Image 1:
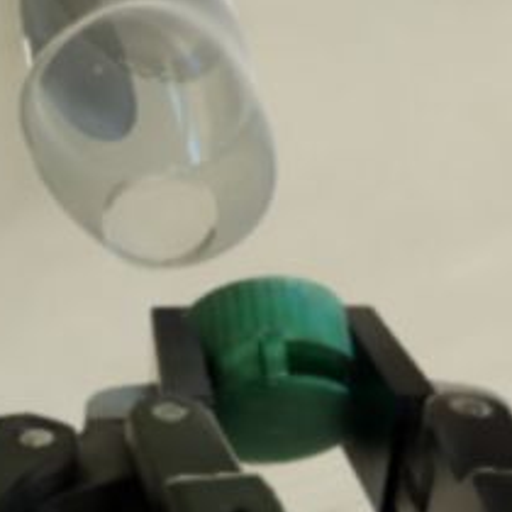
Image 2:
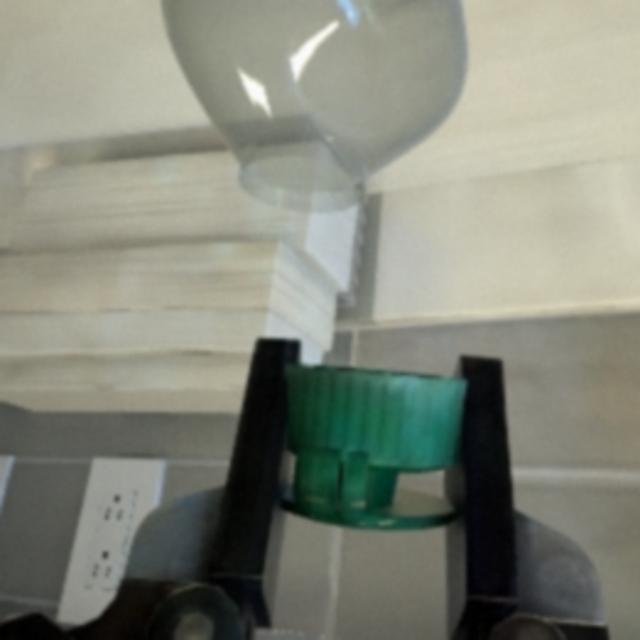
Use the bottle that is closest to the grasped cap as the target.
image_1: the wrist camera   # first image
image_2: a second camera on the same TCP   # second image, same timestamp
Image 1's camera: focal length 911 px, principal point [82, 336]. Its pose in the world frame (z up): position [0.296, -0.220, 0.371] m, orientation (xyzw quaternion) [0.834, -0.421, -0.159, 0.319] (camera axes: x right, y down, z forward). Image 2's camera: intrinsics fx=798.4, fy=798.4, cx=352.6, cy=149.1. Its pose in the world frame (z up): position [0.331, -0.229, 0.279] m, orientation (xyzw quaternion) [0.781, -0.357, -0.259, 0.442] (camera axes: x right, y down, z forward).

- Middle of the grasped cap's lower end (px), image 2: [375, 371]
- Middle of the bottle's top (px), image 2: [304, 165]
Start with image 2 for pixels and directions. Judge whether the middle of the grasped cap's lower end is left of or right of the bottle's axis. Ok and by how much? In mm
Right, 15.8 mm
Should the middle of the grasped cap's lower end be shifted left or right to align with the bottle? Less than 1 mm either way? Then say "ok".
Left
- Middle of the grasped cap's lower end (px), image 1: [260, 326]
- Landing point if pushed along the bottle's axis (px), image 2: [390, 172]
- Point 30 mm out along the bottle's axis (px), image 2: [283, 325]
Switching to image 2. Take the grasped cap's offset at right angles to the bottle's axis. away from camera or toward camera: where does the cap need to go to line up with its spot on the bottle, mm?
away from camera, 1.1 mm
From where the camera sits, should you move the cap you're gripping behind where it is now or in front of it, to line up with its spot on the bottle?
Behind
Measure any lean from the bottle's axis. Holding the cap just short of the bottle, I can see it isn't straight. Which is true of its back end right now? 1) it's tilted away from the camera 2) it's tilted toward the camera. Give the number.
1
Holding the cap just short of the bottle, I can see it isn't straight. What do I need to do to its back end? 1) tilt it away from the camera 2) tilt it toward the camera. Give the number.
2
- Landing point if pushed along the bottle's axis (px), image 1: [234, 212]
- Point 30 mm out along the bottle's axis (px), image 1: [169, 307]
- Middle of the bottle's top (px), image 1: [158, 215]
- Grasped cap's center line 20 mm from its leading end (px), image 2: [365, 504]
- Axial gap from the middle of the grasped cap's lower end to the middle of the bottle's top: 36.1 mm
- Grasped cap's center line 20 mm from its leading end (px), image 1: [274, 424]
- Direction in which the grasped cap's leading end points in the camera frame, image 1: [-0.01, -0.83, 0.56]
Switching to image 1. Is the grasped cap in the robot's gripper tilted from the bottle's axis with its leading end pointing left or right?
Right
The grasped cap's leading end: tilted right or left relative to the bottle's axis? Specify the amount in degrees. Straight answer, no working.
Right, 3 deg
